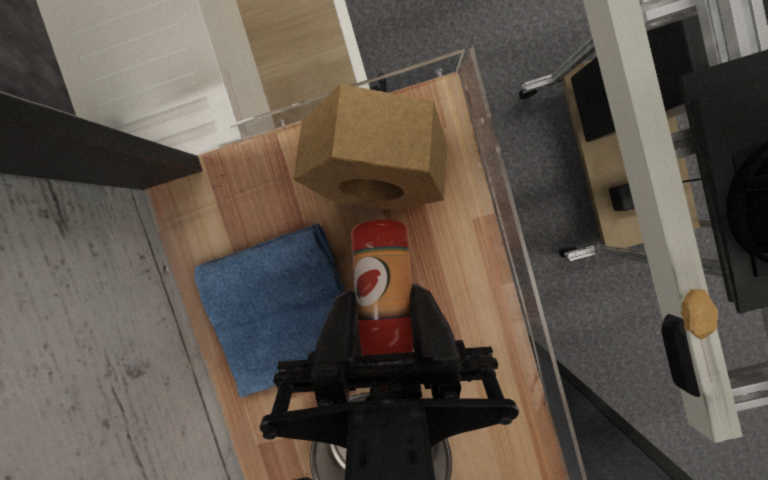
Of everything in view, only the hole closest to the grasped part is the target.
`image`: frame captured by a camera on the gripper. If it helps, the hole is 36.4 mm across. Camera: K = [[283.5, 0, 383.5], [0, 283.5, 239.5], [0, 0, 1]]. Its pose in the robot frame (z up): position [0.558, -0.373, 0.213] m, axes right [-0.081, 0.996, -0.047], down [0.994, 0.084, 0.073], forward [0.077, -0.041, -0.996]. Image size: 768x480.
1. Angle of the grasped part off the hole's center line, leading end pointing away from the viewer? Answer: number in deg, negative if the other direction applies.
3

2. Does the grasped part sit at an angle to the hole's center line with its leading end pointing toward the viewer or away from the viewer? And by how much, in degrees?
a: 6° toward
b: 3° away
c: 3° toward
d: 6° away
b

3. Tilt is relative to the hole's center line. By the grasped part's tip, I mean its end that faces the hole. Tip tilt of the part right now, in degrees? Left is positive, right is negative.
+9°

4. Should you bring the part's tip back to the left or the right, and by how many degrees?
The right, 9°

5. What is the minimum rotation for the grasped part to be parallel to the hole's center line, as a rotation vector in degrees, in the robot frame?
[2, 2, -9]

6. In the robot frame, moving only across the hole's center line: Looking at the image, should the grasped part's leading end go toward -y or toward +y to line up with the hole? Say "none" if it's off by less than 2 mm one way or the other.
-y

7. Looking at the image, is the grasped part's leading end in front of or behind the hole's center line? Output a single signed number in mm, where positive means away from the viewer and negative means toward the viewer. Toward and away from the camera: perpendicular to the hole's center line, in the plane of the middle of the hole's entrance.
14.3

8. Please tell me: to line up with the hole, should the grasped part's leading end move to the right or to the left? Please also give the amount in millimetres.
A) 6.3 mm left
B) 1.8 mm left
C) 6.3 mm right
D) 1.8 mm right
A

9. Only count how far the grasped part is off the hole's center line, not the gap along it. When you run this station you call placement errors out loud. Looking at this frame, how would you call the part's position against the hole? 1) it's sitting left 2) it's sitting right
2

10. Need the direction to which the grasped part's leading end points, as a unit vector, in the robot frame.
[-0.96, -0.16, -0.25]
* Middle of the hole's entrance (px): [371, 190]
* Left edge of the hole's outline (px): [339, 187]
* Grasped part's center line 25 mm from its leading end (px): [382, 266]
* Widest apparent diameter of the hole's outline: 65 px
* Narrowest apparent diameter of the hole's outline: 20 px
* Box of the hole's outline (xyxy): [338, 179, 403, 200]
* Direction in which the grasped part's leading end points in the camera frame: [-0.07, -0.98, 0.18]
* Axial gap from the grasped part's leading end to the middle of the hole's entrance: 16.4 mm
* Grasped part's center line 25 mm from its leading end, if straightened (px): [375, 266]
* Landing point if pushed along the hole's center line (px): [381, 199]
